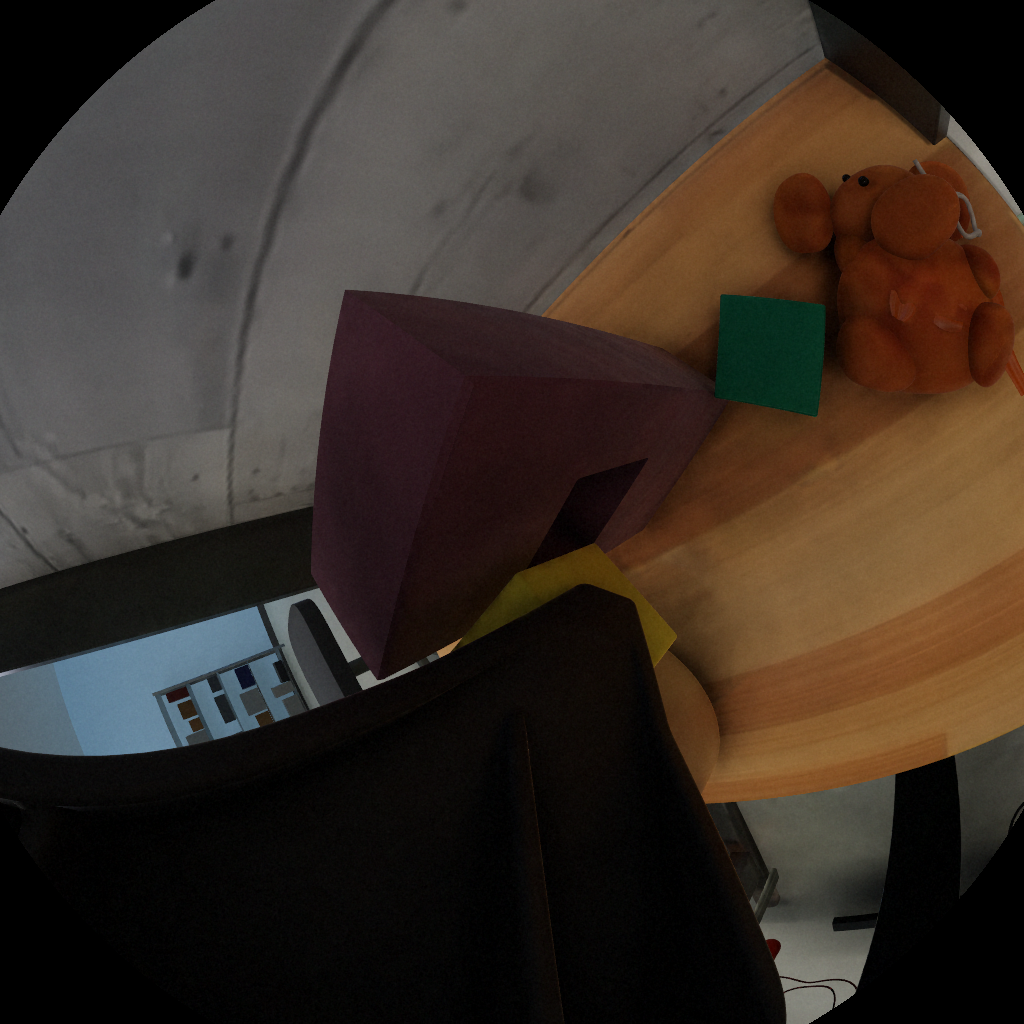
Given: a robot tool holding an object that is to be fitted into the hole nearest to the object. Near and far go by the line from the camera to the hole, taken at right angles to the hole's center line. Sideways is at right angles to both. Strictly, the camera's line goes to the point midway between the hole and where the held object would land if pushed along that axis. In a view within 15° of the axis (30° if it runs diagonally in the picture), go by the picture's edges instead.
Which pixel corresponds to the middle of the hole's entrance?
(585, 522)

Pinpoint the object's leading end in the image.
(522, 598)

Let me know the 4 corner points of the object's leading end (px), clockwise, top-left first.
(515, 571), (595, 541), (527, 615), (446, 655)

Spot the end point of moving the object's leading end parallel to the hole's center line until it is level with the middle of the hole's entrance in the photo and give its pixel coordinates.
(511, 586)

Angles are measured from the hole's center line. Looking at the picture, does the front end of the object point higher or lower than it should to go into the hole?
higher

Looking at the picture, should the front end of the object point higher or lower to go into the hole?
lower

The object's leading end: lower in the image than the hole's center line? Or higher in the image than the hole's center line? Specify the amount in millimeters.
Lower, 21.9 mm

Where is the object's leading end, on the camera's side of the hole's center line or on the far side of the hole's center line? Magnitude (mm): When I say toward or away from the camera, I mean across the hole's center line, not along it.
Camera's side, 5.3 mm

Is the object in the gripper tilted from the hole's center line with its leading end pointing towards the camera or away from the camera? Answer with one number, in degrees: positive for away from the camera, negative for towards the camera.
-2

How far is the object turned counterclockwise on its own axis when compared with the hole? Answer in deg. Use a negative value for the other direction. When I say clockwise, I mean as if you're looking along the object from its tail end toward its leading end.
-8
